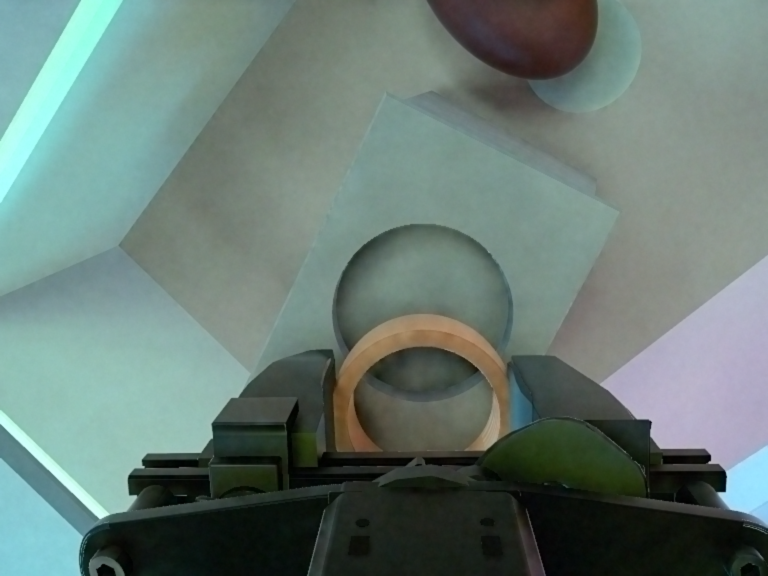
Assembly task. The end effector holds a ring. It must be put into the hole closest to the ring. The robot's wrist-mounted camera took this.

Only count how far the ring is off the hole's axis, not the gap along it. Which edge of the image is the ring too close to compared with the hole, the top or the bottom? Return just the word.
bottom
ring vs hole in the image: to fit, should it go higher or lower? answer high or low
high
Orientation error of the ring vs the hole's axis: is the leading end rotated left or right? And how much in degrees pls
0°
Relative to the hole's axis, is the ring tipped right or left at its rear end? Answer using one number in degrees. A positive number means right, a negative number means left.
0
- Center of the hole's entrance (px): (422, 314)
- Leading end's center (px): (422, 397)
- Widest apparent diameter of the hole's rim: 181 px
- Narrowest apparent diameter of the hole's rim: 177 px
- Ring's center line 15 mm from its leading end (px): (423, 420)
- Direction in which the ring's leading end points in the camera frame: [0.04, -0.19, 0.98]
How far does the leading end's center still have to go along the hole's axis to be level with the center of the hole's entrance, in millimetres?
Unclear from nearly end-on: probably 0 to 12 mm. A look from the side would help.
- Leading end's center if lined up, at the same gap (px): (422, 315)
